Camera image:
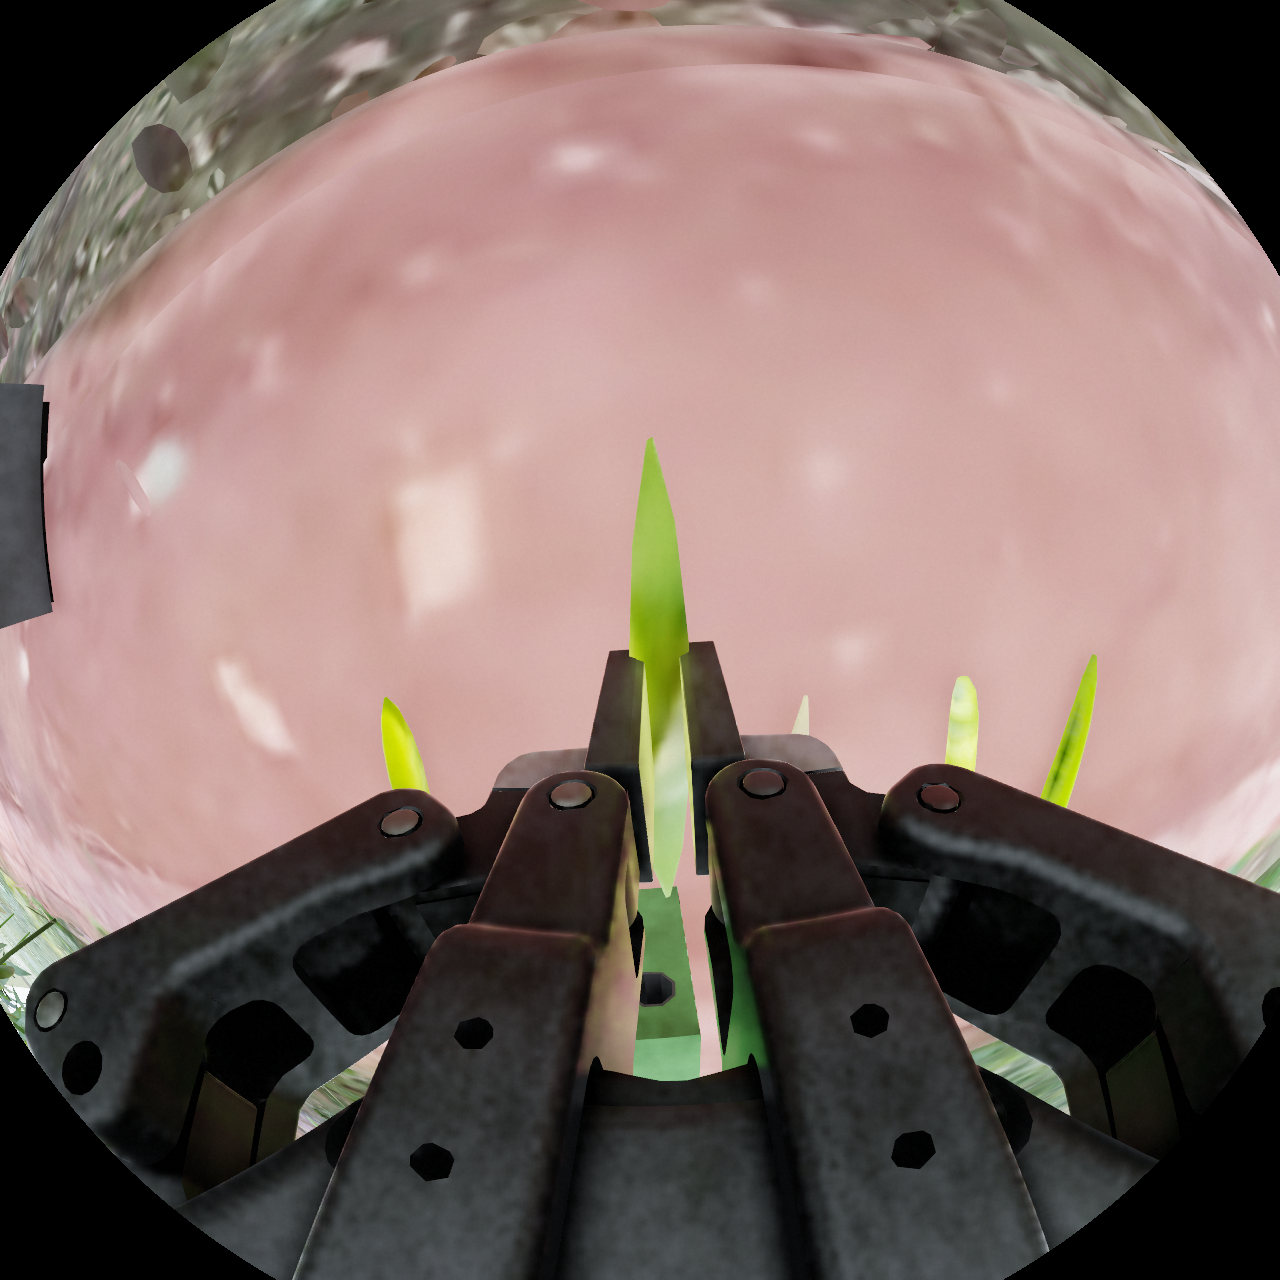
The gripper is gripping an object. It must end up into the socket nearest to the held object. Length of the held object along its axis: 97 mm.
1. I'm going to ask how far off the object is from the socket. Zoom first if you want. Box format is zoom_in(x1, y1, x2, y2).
zoom_in(430, 680, 800, 1050)
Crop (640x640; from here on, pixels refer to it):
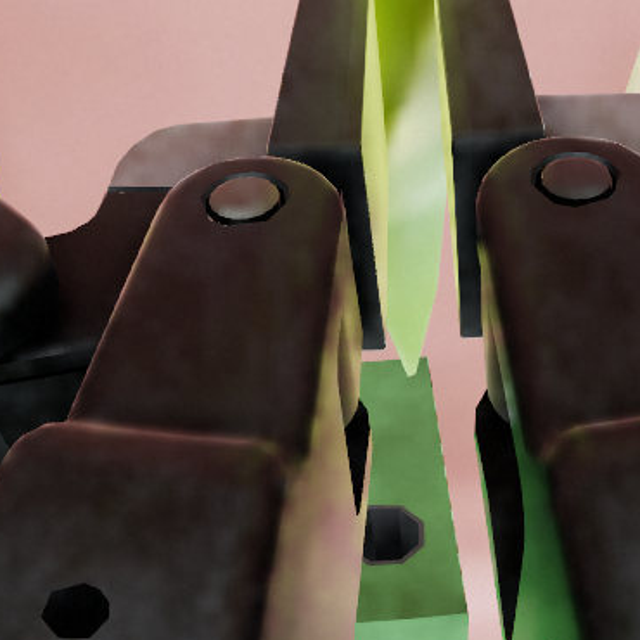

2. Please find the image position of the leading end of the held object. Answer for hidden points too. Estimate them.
(410, 375)

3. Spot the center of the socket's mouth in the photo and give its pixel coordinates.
(383, 534)

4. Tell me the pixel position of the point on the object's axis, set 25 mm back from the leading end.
(406, 229)

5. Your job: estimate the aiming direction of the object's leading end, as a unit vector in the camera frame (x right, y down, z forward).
[0.05, 0.96, 0.28]

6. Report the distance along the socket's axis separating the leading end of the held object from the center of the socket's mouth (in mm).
35.5

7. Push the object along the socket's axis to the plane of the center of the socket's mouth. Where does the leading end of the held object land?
(418, 526)

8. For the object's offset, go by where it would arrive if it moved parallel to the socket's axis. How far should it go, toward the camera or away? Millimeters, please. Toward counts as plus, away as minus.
+1.0 mm

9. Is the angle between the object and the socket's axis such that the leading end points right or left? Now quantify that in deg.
1° left

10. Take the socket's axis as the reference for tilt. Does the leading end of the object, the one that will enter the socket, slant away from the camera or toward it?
away

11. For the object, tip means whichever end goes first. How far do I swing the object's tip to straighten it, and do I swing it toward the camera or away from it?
2°, toward the camera
